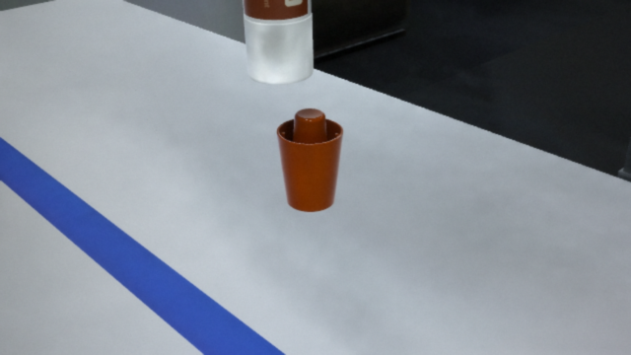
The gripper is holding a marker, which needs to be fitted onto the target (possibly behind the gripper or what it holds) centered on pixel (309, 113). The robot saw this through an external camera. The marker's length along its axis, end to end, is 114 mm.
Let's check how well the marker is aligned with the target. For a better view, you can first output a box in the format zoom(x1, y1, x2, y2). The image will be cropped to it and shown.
zoom(190, 0, 370, 180)
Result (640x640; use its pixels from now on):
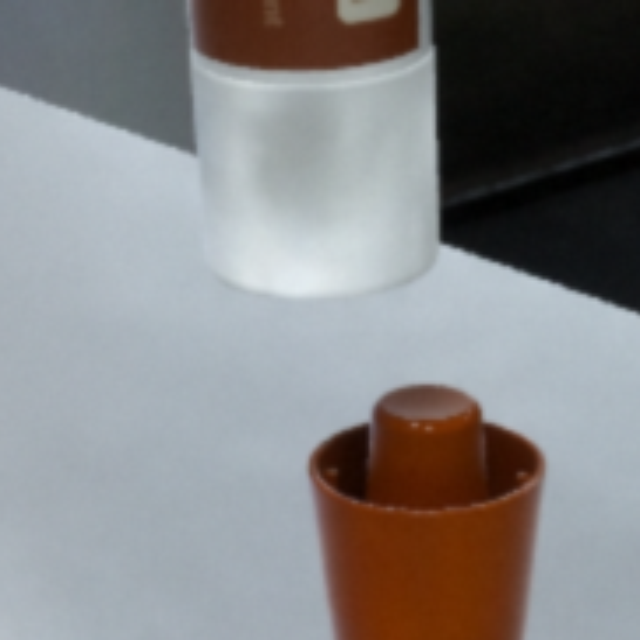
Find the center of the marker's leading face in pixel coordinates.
(322, 258)
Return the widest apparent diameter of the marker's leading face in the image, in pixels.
234 px
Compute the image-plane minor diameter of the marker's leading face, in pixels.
85 px
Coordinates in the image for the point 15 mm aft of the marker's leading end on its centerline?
(313, 65)
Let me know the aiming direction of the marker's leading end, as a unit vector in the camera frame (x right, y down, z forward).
[0.02, 0.87, 0.49]
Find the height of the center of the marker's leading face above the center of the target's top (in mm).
13 mm
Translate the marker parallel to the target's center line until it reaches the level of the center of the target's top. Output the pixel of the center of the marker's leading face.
(327, 417)
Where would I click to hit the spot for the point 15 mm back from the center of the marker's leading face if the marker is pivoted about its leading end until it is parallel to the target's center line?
(316, 64)
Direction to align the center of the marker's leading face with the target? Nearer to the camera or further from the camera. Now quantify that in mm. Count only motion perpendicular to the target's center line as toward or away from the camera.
further, 3 mm
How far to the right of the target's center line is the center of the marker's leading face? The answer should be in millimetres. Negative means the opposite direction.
-8
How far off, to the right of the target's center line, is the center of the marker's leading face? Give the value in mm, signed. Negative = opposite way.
-8
